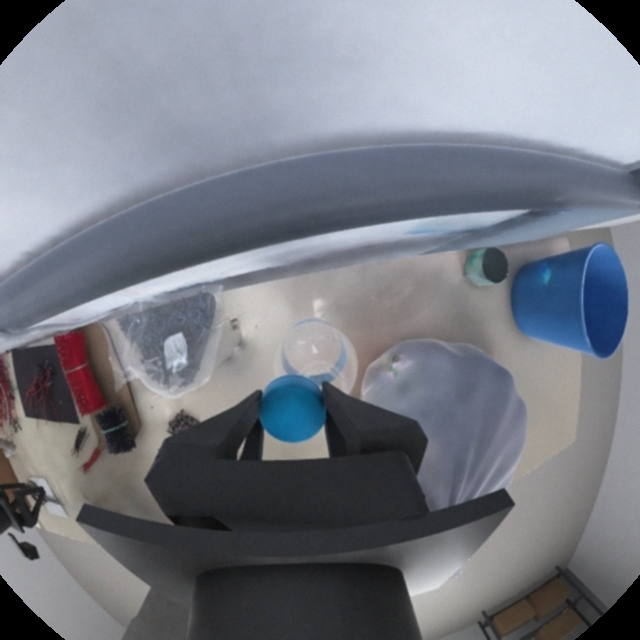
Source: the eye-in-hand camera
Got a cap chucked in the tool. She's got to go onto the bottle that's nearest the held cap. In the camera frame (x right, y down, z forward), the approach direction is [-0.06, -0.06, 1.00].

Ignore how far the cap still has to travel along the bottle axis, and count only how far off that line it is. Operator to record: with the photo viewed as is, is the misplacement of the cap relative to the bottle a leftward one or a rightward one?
Leftward

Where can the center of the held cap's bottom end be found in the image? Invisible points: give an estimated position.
(292, 403)

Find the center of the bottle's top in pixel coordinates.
(321, 394)

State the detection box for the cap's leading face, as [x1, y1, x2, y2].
[261, 374, 324, 430]

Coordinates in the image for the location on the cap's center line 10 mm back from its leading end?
(292, 412)

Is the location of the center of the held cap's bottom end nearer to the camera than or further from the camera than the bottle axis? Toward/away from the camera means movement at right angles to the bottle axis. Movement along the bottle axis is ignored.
further

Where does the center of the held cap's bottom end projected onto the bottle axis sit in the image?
(321, 396)

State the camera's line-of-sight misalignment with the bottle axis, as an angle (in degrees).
19

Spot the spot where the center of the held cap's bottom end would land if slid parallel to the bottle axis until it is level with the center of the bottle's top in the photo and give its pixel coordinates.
(293, 401)

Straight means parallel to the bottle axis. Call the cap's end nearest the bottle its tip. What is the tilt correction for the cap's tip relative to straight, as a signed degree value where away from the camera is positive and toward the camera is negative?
+6°

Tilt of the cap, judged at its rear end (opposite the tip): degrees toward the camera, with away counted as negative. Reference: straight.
-6°

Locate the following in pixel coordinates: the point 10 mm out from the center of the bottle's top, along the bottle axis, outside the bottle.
(322, 400)

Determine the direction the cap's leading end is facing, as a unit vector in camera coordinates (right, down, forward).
[-0.06, -0.16, 0.99]
